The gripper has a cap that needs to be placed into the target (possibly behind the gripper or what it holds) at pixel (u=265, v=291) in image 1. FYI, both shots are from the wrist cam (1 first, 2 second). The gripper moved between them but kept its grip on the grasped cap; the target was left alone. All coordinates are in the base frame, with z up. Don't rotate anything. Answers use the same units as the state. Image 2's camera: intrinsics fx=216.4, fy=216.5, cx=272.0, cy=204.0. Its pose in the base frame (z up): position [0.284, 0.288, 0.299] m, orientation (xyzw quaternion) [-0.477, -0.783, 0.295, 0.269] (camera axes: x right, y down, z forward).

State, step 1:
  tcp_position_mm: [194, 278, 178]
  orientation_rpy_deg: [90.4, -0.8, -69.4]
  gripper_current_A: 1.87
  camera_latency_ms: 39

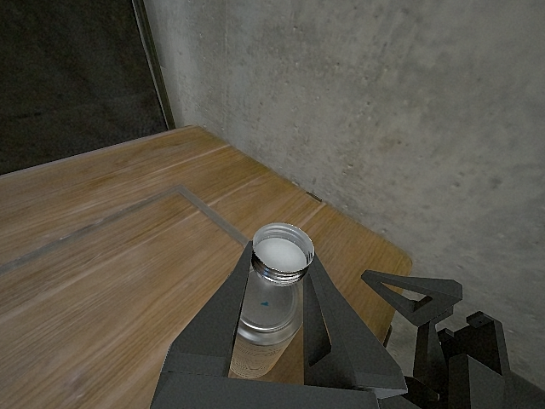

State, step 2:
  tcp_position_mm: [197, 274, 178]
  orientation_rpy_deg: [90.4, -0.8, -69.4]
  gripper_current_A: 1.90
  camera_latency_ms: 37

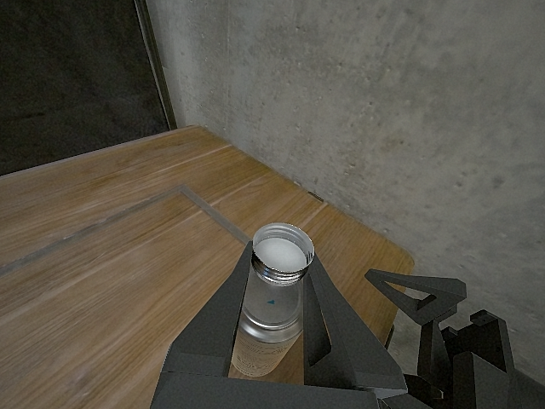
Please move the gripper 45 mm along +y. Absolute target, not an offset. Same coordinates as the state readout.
[197, 319, 178]
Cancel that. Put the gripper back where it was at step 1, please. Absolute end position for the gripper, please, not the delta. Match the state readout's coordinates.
[194, 278, 178]
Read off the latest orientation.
[90.4, -0.8, -69.4]
